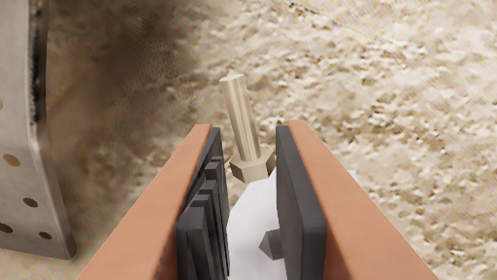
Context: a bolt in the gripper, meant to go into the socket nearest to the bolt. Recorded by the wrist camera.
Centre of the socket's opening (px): (279, 242)
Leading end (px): (254, 170)
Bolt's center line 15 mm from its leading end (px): (242, 120)
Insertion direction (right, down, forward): [0.21, 0.89, 0.40]
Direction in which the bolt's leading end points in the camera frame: [0.22, 0.89, 0.40]
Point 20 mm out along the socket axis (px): (269, 195)
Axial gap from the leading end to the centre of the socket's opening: 32 mm
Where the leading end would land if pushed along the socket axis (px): (274, 251)
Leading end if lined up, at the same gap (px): (261, 162)
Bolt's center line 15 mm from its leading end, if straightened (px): (242, 120)
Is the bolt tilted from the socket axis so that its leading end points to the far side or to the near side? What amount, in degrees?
0°
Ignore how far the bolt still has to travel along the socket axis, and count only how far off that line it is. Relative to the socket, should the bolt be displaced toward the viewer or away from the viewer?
Away from the viewer
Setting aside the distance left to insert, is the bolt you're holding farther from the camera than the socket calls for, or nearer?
Nearer
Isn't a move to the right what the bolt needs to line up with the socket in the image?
Yes
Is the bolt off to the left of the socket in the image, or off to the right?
It's off to the left.
